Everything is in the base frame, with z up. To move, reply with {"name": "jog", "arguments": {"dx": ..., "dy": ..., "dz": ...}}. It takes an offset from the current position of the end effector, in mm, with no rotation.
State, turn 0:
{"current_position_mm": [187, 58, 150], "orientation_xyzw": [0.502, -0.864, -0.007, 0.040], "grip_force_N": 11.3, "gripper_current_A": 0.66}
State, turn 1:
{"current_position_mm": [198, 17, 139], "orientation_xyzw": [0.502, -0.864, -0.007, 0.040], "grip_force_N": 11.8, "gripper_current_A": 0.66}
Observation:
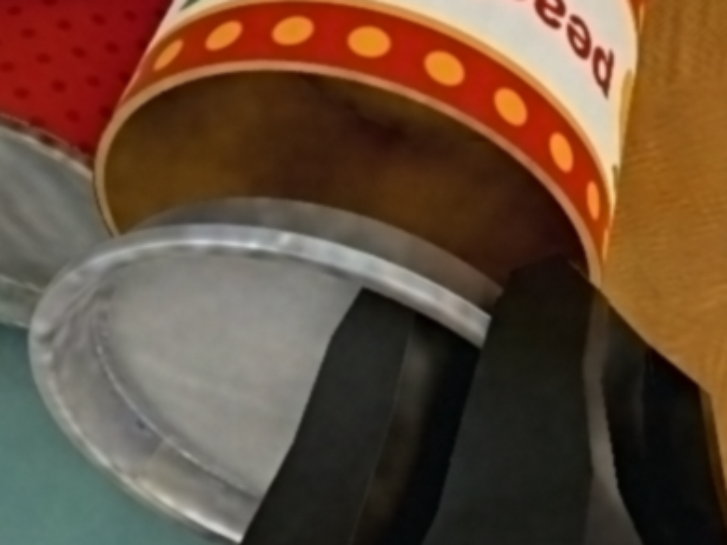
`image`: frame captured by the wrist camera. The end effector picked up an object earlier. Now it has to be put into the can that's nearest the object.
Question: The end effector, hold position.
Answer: {"name": "jog", "arguments": {"dx": 0, "dy": 0, "dz": 0}}
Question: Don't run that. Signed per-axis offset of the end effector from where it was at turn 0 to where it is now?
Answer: [11, -41, -11]
